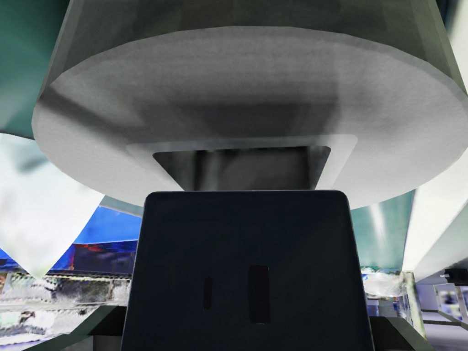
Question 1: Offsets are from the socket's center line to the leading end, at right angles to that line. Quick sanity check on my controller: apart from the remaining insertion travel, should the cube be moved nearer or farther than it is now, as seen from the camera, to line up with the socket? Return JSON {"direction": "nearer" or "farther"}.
{"direction": "farther"}
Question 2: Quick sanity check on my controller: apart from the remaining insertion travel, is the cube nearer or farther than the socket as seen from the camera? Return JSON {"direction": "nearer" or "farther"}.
{"direction": "nearer"}
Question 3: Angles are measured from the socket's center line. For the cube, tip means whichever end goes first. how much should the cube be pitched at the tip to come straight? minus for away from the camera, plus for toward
+4.5°
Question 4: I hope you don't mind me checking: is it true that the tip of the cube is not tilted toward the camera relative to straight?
Yes
